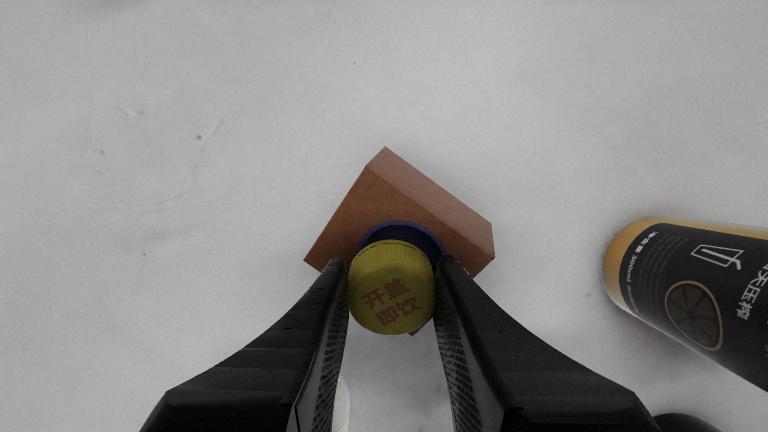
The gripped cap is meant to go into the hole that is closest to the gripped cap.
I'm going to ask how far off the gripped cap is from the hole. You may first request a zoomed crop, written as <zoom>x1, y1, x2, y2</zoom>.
<zoom>310, 190, 460, 340</zoom>
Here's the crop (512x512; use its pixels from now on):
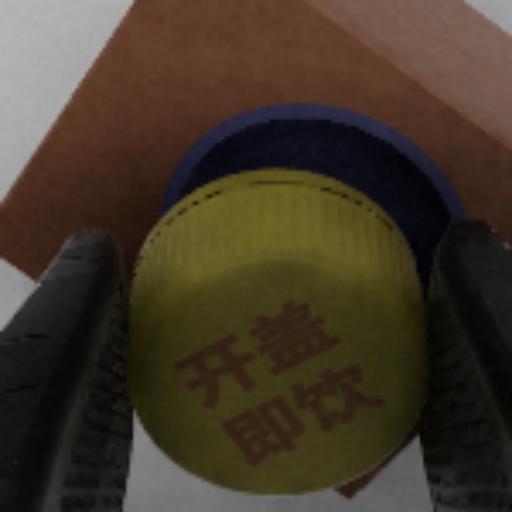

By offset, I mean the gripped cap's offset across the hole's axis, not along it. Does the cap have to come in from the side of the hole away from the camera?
Yes

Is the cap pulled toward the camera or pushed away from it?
pushed
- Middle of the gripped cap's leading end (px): [275, 293]
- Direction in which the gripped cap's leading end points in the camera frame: [0.00, -0.40, 0.92]
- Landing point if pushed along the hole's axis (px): [285, 268]
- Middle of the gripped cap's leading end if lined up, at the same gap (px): [304, 272]
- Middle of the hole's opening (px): [312, 248]

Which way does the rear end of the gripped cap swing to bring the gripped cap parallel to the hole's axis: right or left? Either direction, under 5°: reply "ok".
Left

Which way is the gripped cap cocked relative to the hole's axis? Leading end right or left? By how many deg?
Left, 12°

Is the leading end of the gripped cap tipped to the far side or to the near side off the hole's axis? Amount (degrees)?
Far side, 4°
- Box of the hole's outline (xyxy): [174, 118, 456, 367]
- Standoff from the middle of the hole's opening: 5.1 mm
